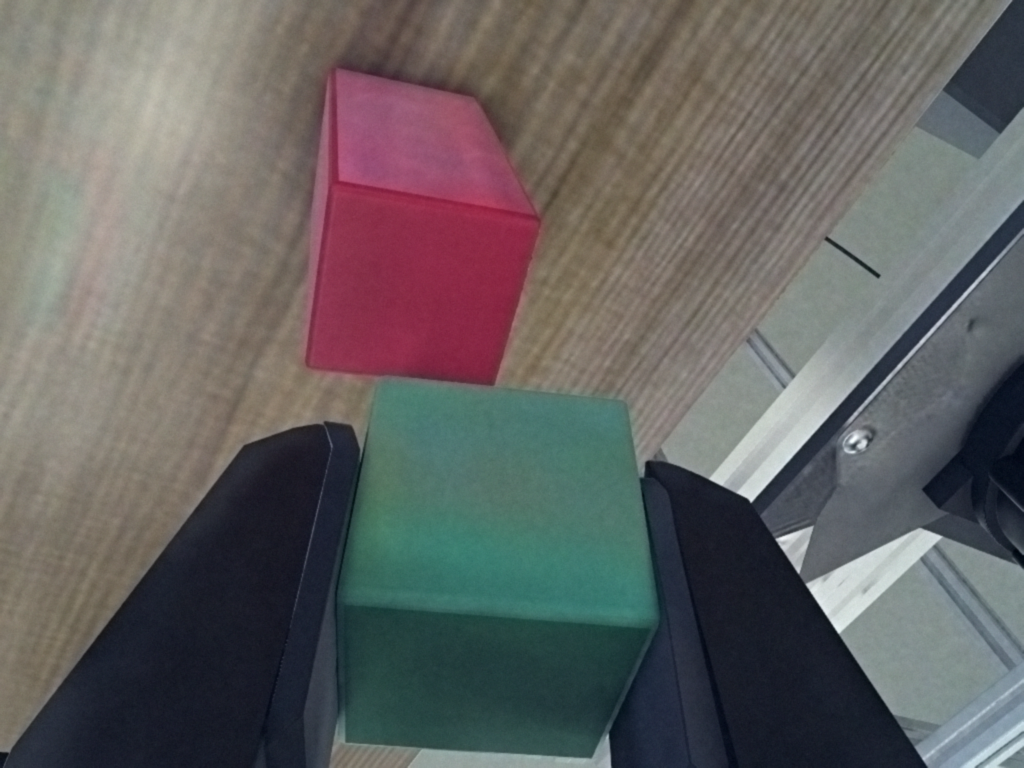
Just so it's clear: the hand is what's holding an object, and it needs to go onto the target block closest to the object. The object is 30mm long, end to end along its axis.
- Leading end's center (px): (490, 468)
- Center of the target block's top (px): (420, 299)
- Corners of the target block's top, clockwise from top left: (328, 182), (546, 220), (495, 393), (303, 373)
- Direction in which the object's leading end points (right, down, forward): [0.00, -0.66, 0.75]
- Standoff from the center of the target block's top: 23 mm
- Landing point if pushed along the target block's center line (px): (465, 367)
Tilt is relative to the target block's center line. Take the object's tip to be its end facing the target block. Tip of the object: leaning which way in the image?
Right
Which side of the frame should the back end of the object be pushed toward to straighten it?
Right
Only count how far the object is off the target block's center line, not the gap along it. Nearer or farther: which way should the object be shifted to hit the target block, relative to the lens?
Nearer
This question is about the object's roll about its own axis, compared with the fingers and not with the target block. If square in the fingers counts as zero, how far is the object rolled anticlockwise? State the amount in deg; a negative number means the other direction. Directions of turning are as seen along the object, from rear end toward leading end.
0
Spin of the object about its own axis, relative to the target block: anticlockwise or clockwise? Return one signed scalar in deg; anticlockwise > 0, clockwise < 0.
7
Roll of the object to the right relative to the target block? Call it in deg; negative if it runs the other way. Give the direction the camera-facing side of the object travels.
-7
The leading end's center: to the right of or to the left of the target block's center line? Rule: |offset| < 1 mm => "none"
Right
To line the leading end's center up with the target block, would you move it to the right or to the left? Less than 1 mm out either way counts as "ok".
Left
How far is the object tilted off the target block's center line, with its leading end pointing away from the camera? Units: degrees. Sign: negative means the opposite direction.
-5
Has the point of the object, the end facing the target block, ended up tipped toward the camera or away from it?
Toward the camera
